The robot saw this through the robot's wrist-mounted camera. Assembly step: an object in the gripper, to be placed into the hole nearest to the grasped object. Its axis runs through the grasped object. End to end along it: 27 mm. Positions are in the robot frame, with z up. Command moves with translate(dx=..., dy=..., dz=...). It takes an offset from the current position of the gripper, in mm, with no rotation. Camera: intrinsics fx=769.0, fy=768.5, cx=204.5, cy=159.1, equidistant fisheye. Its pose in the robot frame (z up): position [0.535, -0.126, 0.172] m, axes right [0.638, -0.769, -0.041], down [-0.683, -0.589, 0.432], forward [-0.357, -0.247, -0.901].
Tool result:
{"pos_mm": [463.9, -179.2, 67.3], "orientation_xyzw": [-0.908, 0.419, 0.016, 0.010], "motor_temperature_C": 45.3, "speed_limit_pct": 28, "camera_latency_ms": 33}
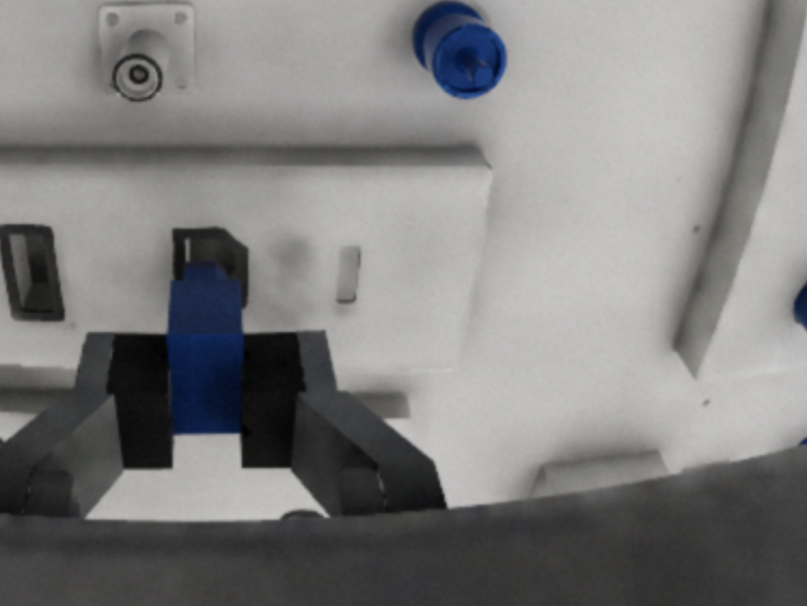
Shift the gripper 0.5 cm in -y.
translate(dx=0.0, dy=-5.0, dz=0.0)
